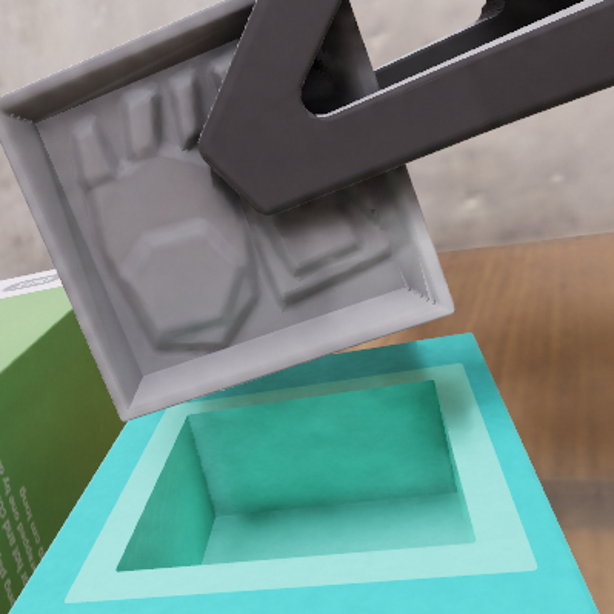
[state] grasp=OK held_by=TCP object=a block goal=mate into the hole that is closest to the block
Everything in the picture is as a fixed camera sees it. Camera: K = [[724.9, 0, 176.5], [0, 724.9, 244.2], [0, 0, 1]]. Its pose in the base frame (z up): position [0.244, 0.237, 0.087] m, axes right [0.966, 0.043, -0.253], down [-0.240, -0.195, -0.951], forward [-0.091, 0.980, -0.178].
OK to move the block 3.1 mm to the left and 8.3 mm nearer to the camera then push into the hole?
No. Tilt the block's rear end 7° to the right, pivoting on its bottom. Twist it 7° clockwise, as seen from its rear end. Then make that move, and push it straight in.
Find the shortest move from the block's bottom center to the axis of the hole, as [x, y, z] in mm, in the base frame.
[-3.2, -8.3, 0.0]
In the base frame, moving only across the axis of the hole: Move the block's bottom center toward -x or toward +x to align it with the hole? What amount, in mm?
3.2 mm -x
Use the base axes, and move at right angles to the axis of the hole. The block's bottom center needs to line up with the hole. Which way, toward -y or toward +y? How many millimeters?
8.3 mm -y
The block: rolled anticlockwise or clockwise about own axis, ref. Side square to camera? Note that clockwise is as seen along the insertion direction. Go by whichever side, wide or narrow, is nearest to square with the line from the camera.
Clockwise
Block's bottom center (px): (277, 317)
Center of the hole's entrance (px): (296, 462)
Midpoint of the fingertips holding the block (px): (235, 163)
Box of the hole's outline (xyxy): [114, 379, 477, 572]
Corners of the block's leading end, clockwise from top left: (163, 319), (391, 238), (458, 314), (121, 424)
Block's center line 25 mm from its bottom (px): (229, 193)
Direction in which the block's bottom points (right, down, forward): [0.37, 0.92, 0.16]
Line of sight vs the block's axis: 73°
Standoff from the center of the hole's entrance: 25.1 mm
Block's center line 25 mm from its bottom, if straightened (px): (246, 188)
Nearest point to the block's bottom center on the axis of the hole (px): (264, 335)
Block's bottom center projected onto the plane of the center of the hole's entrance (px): (307, 438)
